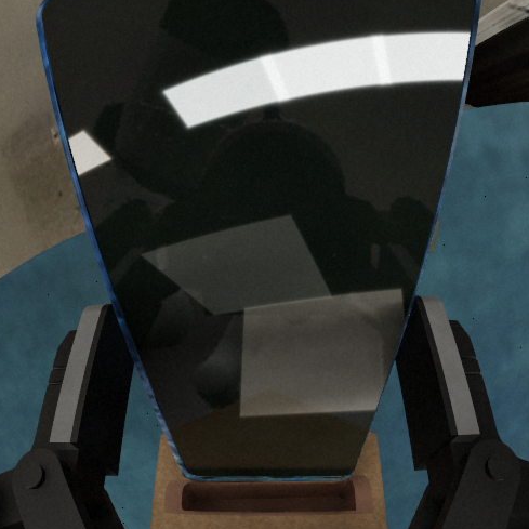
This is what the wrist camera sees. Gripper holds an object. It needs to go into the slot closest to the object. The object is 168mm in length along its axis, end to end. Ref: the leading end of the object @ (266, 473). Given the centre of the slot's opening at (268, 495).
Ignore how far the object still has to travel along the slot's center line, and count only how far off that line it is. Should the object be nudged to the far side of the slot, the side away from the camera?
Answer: No
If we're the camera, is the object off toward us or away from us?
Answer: away from us
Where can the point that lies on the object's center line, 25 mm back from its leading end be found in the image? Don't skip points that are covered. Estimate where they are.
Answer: (265, 443)
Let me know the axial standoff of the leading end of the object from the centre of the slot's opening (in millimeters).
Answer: 6.2
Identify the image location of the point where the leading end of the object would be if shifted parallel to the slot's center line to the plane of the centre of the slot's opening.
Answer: (267, 478)
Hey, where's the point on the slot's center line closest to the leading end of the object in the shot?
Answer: (268, 491)
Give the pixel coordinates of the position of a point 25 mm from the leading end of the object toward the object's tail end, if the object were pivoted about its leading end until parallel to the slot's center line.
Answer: (265, 451)
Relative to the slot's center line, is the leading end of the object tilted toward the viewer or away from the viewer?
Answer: toward
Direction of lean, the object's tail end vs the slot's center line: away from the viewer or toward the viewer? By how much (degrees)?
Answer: 7.0° away
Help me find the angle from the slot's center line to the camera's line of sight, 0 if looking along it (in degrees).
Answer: 16.2
